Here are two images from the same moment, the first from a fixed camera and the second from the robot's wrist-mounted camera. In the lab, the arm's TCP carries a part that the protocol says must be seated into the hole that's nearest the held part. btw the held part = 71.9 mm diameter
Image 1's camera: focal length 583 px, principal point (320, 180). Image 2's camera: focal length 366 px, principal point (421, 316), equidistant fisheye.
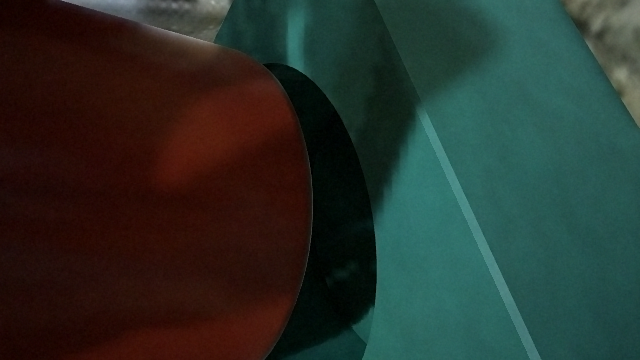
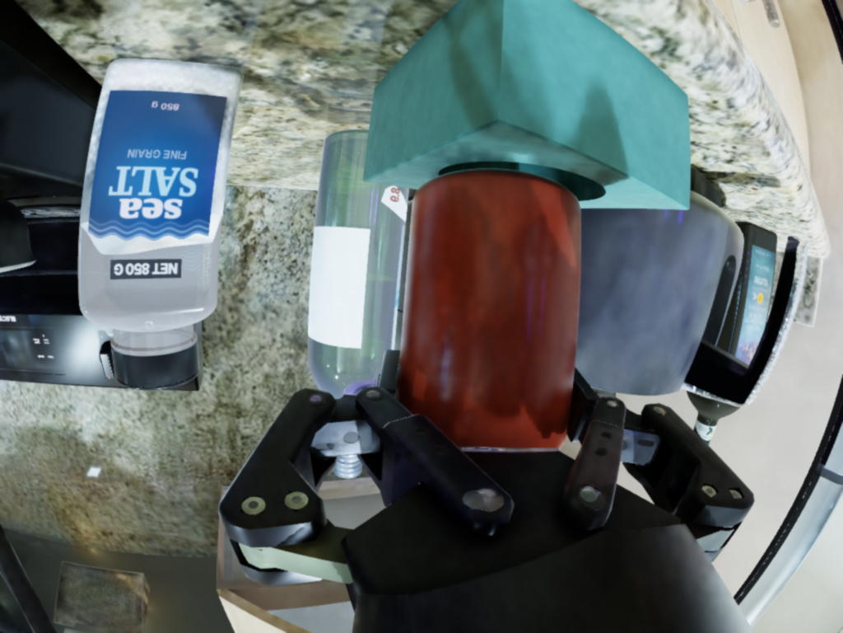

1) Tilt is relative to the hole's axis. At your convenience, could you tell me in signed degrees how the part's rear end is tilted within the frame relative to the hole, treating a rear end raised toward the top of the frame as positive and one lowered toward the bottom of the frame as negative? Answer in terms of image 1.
+8°
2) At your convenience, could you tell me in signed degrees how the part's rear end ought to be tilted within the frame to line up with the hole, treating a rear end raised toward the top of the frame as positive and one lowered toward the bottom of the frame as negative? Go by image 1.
-8°
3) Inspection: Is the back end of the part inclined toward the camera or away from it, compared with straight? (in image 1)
The back end is inclined 9° toward the camera.
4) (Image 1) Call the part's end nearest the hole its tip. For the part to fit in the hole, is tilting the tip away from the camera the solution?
No
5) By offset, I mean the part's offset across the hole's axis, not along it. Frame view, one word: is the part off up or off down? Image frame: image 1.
up
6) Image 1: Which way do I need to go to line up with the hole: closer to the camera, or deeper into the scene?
Closer to the camera.
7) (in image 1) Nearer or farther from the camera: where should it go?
nearer
